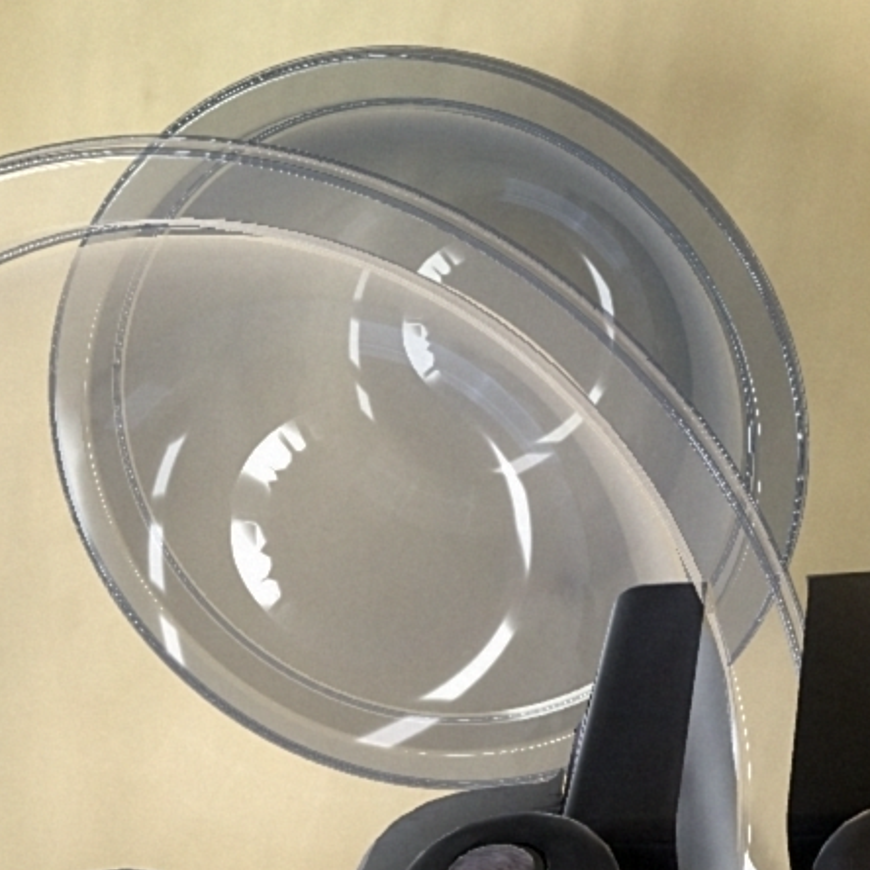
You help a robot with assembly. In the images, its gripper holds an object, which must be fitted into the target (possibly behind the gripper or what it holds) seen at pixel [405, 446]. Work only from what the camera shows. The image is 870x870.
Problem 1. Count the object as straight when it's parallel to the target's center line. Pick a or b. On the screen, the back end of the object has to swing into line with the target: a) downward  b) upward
a
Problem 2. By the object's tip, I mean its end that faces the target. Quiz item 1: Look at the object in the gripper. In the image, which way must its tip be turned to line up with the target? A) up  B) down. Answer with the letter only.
A
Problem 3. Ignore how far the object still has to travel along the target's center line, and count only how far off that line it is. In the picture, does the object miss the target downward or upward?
It misses downward in the picture.
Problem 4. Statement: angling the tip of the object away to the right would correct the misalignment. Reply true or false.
true
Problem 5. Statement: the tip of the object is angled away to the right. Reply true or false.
false
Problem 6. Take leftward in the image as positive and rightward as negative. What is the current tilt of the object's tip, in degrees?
2.1°
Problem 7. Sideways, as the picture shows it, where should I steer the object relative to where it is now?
Further left
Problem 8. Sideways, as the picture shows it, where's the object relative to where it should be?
Too far right
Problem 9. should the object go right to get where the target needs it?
no
